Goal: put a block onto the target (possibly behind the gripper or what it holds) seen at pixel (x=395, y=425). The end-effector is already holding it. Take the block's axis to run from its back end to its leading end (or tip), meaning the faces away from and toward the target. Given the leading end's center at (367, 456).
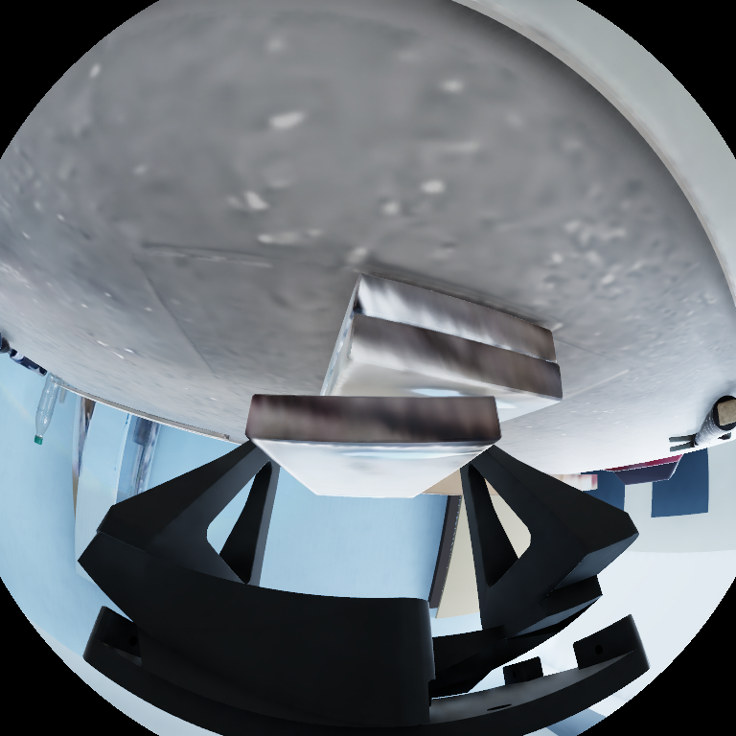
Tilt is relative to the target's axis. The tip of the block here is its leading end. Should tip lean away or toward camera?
toward
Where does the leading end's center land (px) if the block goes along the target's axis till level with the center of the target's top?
(371, 425)
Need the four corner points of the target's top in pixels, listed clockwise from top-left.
(341, 354), (564, 401), (411, 447), (314, 432)
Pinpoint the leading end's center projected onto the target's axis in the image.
(391, 458)
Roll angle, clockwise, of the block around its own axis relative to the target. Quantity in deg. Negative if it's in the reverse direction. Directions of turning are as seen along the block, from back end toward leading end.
-12
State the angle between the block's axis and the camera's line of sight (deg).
76°
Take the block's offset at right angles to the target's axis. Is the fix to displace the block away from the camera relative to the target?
No
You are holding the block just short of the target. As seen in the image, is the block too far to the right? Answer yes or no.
No
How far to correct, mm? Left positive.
-12.6 mm
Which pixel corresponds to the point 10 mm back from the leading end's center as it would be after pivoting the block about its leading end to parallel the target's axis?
(365, 474)
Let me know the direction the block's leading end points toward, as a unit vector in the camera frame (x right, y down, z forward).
[0.02, -0.86, 0.52]
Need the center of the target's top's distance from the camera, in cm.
15.4 cm
